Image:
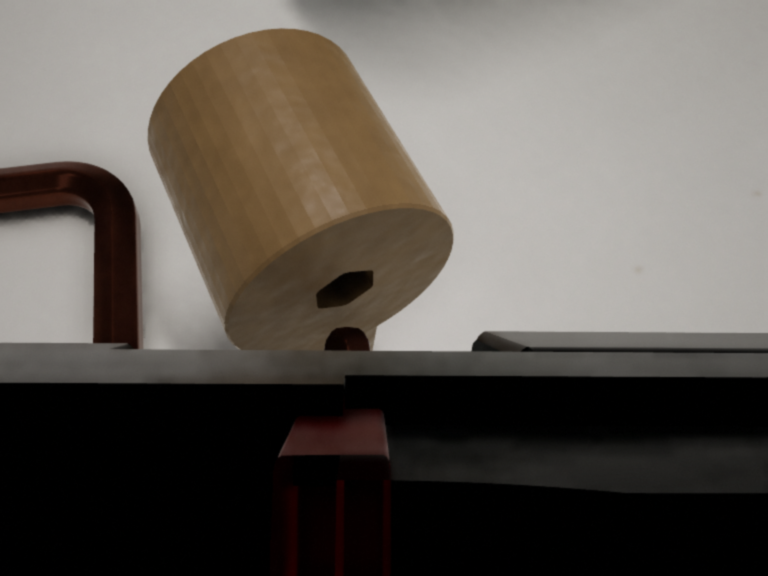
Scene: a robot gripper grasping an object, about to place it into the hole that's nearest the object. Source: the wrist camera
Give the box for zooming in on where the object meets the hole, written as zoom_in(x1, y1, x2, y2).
zoom_in(280, 220, 430, 370)
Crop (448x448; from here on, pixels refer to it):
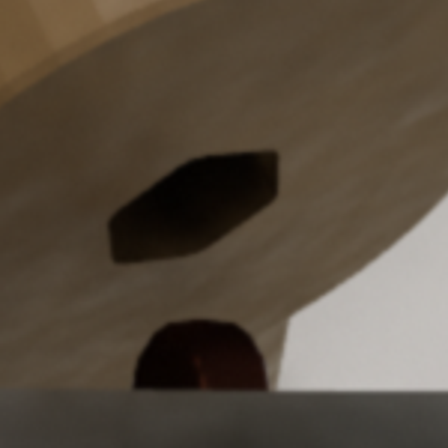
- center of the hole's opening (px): (195, 208)
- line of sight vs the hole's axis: 64°
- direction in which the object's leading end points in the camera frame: [0.01, -0.96, 0.26]
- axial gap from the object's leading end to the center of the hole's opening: 0.0054 m
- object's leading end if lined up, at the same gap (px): (234, 284)
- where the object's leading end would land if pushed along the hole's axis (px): (164, 251)

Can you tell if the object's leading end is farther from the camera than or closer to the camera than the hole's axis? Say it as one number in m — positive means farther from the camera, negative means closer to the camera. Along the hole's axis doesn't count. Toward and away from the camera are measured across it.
0.0033

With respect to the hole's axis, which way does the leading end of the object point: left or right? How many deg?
right, 28°

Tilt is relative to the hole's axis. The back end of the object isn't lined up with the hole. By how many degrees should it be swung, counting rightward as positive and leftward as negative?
+28°

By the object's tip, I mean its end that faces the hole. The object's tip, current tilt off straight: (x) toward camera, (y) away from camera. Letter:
x

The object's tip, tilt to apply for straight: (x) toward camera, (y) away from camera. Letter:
y

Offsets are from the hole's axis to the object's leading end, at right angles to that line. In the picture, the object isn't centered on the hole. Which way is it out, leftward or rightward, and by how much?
Leftward, 2.7 mm

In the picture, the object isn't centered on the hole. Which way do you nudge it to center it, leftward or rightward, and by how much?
Rightward, 2.7 mm
